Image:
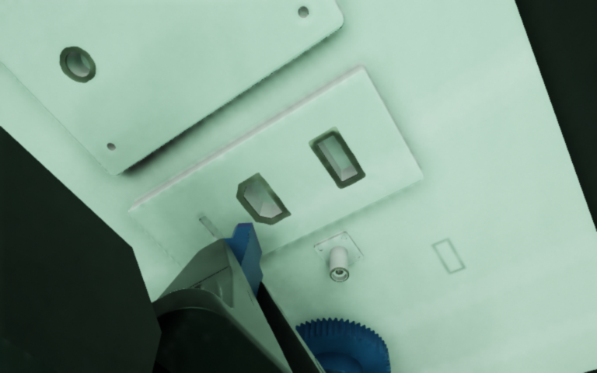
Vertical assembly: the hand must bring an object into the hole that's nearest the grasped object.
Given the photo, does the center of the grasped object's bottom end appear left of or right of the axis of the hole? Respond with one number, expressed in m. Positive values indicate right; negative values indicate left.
-0.0006
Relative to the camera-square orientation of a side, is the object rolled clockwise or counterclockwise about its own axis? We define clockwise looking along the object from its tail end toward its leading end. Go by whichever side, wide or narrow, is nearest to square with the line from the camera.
counterclockwise
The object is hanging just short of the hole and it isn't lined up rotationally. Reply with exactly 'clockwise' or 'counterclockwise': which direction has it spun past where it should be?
clockwise
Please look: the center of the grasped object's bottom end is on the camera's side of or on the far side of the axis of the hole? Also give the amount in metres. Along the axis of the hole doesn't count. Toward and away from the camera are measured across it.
far side, 0.0104 m
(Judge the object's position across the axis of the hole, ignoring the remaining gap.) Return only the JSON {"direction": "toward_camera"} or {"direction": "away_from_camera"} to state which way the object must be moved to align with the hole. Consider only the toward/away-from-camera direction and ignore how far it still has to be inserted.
{"direction": "toward_camera"}
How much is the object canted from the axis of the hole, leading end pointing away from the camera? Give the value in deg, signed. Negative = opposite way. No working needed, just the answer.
-7
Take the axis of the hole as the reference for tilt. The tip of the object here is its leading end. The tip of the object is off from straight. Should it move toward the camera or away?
away
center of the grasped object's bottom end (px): [248, 238]
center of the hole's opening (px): [260, 201]
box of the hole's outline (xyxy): [243, 181, 281, 219]
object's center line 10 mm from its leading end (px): [242, 256]
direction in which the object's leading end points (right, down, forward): [0.12, -0.60, 0.79]
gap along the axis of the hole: 0.0122 m
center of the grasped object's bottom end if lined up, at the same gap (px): [255, 218]
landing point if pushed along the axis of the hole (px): [253, 220]
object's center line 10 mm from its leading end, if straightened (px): [243, 254]
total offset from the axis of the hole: 0.0104 m
